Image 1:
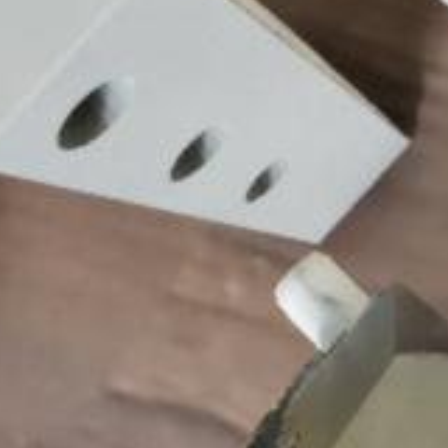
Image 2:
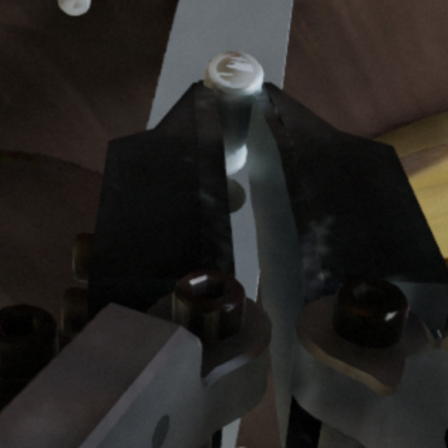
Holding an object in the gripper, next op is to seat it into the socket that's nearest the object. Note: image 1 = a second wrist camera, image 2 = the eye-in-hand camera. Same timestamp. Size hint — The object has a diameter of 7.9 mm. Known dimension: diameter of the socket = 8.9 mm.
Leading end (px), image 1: (298, 274)
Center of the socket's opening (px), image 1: (199, 152)
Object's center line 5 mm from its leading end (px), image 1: (332, 311)
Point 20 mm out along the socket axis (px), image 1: (324, 278)
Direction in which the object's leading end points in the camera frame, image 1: [-0.66, -0.62, 0.43]
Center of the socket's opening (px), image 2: (220, 195)
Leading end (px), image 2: (223, 159)
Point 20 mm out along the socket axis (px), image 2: (230, 113)
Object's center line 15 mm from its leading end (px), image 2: (231, 91)
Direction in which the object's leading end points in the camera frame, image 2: [-0.01, 0.58, 0.82]
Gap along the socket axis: 19.7 mm
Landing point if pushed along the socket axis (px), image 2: (214, 238)
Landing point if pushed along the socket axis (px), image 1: (167, 142)
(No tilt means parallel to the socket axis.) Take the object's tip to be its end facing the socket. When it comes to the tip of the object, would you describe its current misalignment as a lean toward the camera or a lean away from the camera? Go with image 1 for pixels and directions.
Away
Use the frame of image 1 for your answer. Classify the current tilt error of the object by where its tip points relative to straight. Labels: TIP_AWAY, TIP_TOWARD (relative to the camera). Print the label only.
TIP_AWAY
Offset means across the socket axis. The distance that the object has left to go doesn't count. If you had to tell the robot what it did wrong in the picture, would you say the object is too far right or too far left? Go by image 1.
I'd say it's too far left.
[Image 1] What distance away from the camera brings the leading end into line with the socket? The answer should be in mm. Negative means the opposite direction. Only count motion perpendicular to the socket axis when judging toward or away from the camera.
9.7
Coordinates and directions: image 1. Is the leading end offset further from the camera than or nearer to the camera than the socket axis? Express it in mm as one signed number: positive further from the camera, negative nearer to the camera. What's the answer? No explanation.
-9.7
